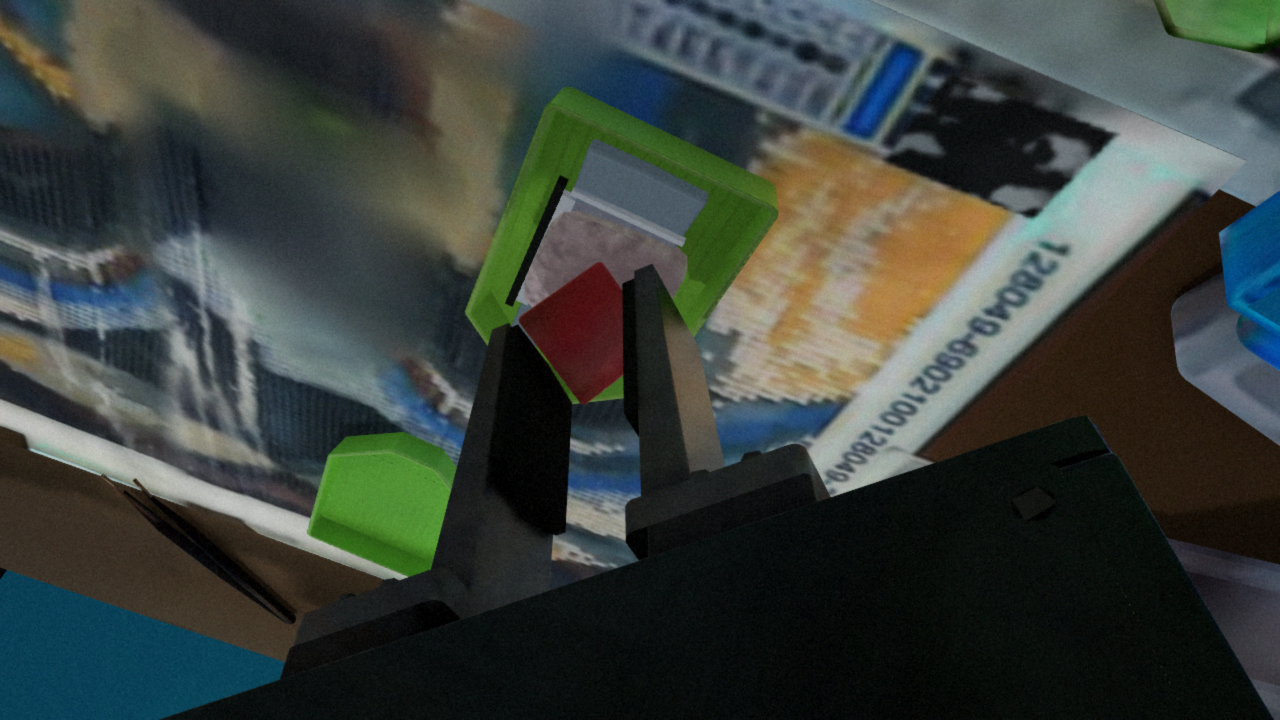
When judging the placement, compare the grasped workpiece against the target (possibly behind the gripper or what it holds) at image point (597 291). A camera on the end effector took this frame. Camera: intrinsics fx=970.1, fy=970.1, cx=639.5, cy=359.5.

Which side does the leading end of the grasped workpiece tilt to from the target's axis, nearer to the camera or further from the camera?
Further
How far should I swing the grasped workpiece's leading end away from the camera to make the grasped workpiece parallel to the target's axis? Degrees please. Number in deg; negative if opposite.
-29
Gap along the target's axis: 11 mm
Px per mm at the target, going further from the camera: 2.9
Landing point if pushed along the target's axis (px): (606, 294)
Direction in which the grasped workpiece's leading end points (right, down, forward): [0.10, -0.40, 0.91]
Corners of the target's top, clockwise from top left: (559, 218), (684, 275), (630, 355), (519, 306)
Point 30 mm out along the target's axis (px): (556, 399)
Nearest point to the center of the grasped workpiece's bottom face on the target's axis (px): (582, 330)
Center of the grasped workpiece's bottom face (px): (592, 333)
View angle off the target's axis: 50 degrees
